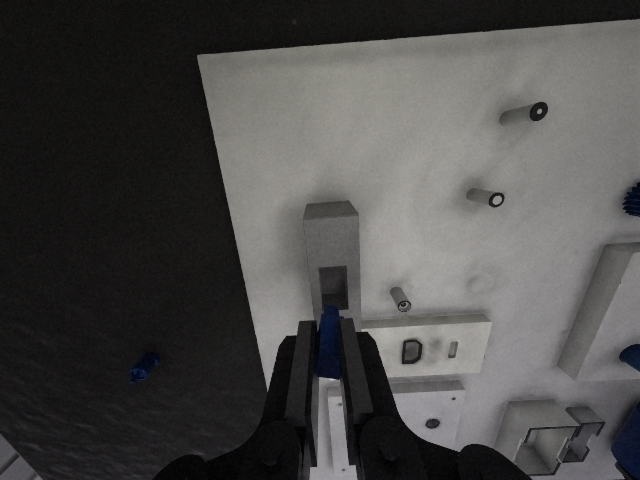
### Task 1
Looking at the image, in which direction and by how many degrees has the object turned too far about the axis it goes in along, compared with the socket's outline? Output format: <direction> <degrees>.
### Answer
clockwise 13
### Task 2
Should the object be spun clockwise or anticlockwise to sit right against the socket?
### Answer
anticlockwise
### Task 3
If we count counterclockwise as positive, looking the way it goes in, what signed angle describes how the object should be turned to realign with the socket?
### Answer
13°
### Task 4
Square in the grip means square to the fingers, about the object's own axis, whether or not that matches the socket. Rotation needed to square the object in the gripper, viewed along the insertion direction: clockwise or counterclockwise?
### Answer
Counterclockwise
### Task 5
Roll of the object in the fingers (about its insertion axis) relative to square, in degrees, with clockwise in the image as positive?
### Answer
12°
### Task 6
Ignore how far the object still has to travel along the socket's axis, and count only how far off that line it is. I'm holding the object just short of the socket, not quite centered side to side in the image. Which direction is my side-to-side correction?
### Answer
Rightward.
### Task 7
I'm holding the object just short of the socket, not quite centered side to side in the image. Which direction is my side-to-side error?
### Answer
Leftward.
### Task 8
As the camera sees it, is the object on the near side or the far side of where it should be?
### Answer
the far side
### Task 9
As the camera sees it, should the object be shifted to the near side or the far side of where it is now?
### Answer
the near side
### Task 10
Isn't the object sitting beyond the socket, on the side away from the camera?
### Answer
Yes
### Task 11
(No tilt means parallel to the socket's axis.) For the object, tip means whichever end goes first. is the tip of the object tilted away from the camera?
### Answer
yes
